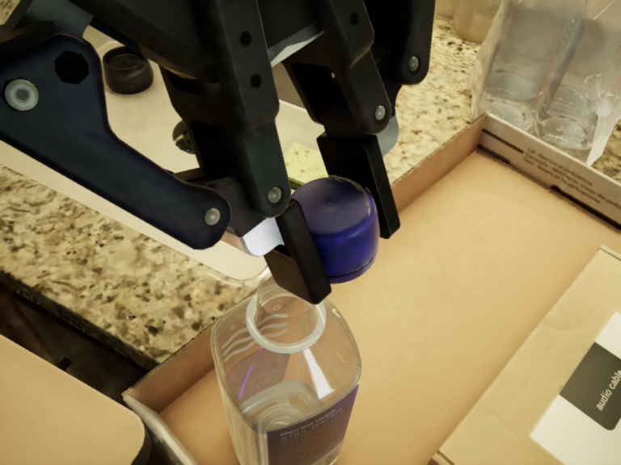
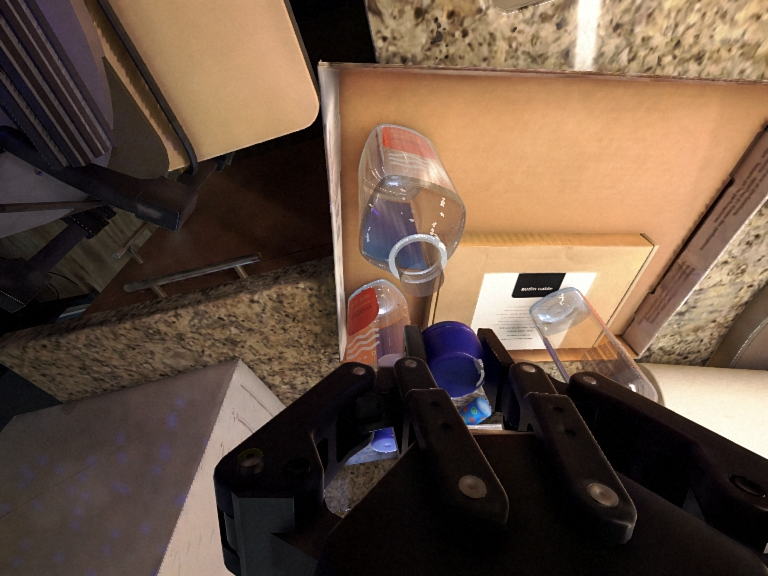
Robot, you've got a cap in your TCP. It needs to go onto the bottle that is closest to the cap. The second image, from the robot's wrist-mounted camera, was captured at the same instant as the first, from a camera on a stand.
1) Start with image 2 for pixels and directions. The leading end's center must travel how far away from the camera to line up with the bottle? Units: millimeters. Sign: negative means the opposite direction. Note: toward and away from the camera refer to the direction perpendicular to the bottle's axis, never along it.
-16
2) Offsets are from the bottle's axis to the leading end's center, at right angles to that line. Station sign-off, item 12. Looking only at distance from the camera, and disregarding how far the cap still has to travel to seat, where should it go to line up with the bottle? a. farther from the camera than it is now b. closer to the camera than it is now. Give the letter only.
b
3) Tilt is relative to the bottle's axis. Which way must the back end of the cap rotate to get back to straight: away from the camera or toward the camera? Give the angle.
Away from the camera, 9.0°
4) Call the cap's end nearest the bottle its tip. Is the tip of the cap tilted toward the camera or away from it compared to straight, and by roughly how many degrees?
Away from the camera, 9.0°
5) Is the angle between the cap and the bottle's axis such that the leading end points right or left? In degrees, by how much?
right, 1.1°
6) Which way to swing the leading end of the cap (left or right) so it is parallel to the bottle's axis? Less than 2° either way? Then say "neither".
neither
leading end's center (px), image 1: [334, 250]
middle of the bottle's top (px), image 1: [286, 291]
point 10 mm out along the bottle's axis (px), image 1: [286, 276]
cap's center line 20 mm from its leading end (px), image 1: [329, 208]
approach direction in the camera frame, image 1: [-0.04, 0.63, 0.77]
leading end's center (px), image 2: [446, 344]
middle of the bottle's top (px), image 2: [422, 280]
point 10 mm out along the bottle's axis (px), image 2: [425, 293]
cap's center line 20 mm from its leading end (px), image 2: [453, 375]
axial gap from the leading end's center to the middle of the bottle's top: 32 mm
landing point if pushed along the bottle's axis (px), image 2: [435, 300]
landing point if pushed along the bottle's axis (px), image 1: [327, 300]
